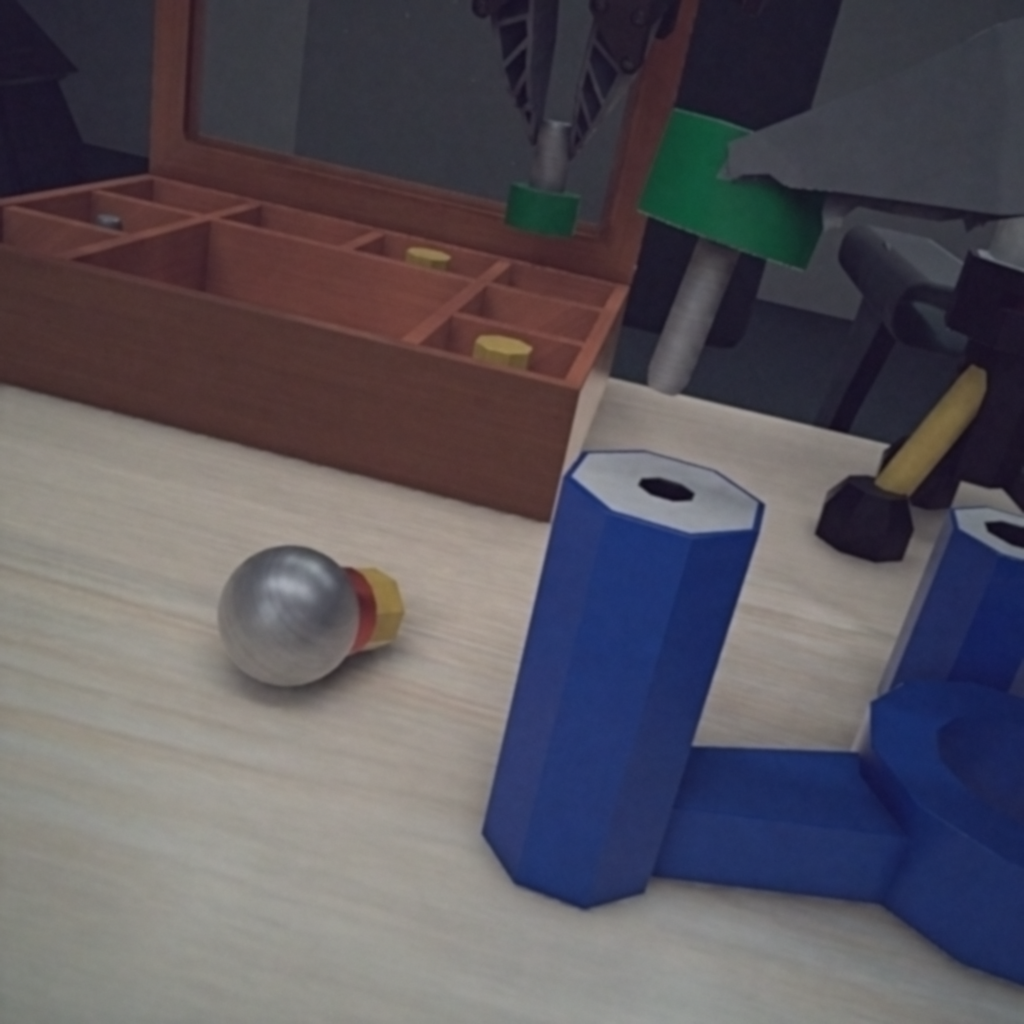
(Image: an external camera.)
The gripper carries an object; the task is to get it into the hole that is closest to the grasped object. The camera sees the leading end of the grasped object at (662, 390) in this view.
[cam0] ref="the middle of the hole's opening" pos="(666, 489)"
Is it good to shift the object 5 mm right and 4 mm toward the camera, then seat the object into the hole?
Not yet. Tilt the object's upper end 6.8° left and 6.1° toward the camera, pivoting on its lower end. Then make that move, and slide it straight in.
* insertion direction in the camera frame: [-0.19, 0.89, 0.41]
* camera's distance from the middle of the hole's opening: 19.7 cm
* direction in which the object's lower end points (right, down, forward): [-0.32, 0.89, 0.32]
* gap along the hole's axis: 17 mm
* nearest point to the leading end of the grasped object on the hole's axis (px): (689, 404)
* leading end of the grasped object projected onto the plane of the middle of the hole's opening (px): (640, 474)
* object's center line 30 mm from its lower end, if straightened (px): (705, 224)
